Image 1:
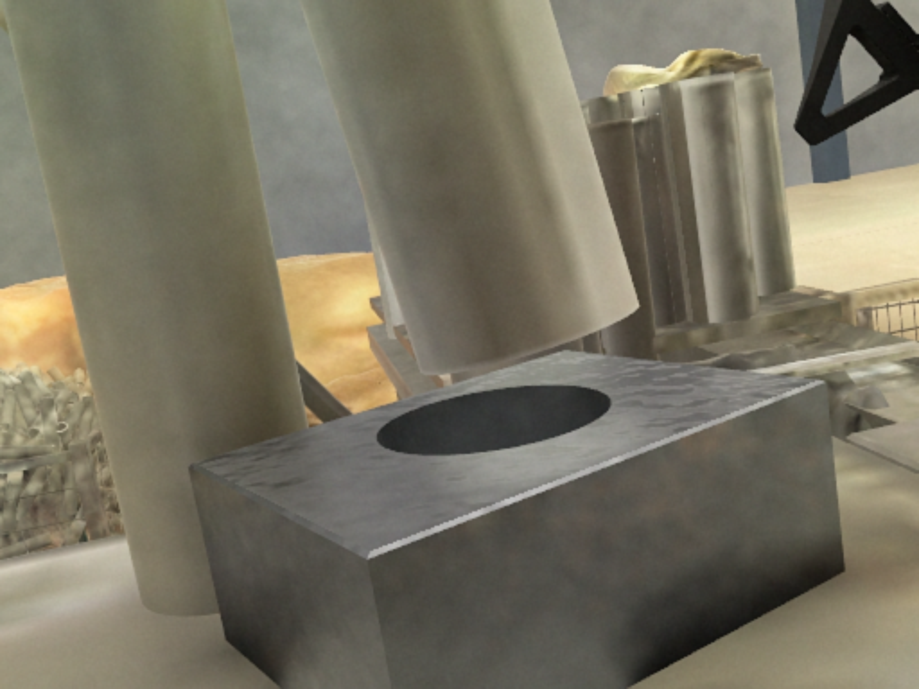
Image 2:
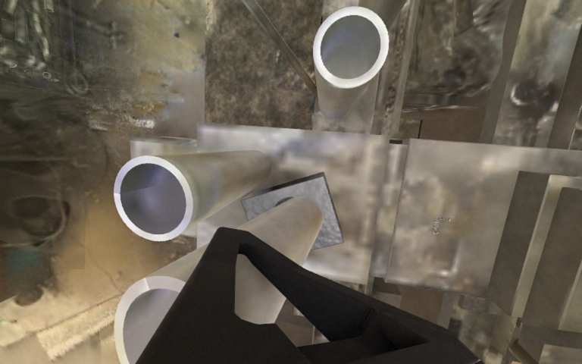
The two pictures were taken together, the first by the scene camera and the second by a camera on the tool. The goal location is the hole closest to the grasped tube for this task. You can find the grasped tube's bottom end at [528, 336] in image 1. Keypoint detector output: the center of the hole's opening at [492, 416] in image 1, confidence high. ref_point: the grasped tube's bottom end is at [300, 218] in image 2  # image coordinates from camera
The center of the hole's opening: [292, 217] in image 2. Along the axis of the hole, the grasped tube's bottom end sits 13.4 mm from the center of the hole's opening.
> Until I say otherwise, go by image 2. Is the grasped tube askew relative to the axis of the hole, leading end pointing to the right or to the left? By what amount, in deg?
9° right
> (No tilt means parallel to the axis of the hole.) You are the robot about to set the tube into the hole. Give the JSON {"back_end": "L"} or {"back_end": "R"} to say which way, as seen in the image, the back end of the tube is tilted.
{"back_end": "L"}
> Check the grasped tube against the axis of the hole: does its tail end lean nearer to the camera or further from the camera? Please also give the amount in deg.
2° nearer
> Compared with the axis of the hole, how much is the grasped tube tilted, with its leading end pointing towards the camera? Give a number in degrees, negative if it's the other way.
-2
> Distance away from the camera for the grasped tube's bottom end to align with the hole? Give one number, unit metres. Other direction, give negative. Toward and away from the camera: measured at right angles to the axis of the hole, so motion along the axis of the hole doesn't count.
0.007
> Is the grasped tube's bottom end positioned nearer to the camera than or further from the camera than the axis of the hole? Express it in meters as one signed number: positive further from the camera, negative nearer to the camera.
-0.007
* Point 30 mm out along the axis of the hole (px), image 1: [468, 266]
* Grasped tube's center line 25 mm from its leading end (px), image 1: [491, 217]
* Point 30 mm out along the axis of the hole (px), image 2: [287, 227]
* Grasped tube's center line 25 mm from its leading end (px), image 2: [294, 224]
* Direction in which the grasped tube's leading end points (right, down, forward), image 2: [0.27, -0.07, 0.96]
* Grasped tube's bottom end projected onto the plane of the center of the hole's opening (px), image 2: [302, 214]
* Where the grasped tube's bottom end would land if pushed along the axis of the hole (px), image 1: [538, 401]
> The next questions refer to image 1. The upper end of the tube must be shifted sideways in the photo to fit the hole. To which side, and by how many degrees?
Right, 8°
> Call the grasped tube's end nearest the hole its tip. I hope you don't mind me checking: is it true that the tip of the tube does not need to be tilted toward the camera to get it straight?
Yes
